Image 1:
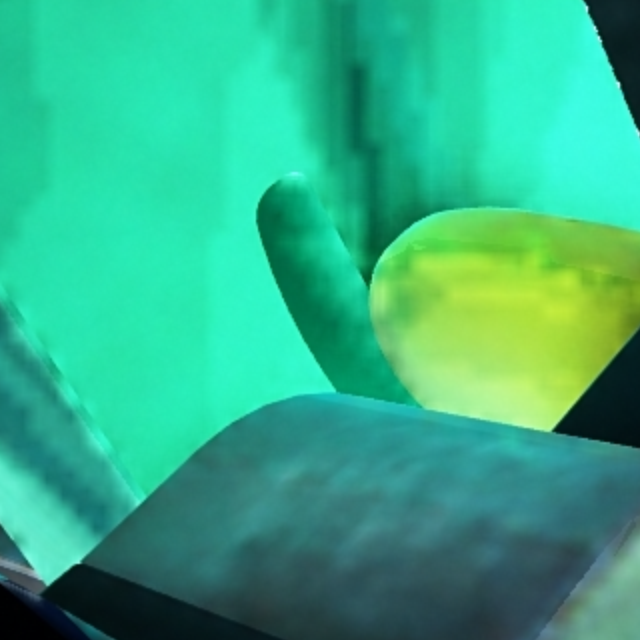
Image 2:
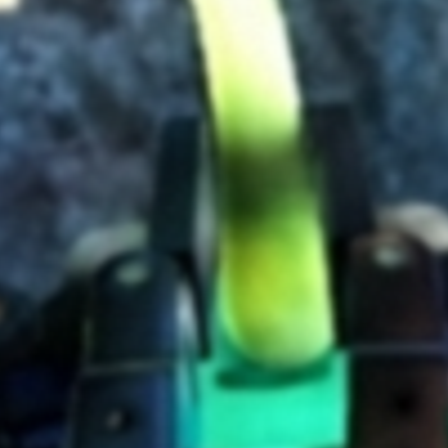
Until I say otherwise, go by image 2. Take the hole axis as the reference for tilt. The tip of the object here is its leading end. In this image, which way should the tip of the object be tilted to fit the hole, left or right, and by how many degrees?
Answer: Left, 2 degrees
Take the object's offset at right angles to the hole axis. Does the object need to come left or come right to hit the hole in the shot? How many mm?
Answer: Left, 3.8 mm
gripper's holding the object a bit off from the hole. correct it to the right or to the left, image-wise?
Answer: to the left
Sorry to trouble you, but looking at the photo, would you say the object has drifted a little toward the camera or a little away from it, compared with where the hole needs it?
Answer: away
